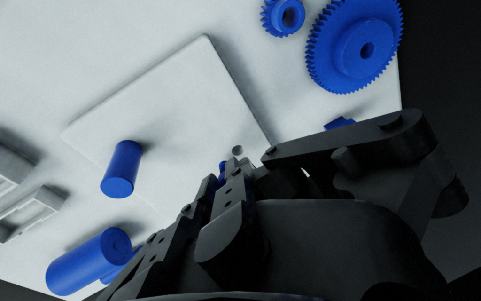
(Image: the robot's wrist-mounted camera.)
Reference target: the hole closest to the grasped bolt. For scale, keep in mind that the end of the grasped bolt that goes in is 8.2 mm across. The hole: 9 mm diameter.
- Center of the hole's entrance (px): (237, 150)
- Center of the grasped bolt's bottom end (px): (224, 165)
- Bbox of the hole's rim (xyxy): [231, 145, 243, 155]
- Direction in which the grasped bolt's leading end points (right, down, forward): [-0.17, -0.37, 0.91]
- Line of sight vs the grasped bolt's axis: 26°
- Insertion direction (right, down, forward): [-0.21, -0.55, 0.81]
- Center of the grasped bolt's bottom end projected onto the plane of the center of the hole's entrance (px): (223, 160)
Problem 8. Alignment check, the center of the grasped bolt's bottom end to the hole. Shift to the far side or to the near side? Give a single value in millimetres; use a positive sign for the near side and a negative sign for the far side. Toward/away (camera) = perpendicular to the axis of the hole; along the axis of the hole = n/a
4.5
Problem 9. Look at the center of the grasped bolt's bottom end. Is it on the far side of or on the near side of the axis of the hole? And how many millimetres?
4.5 mm to the far side
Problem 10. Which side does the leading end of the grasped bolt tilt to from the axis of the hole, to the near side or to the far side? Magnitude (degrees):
Can't tell exactly from this view: probably between 8° to the far side and 44° to the far side. I'd look again from closer, or from another side.
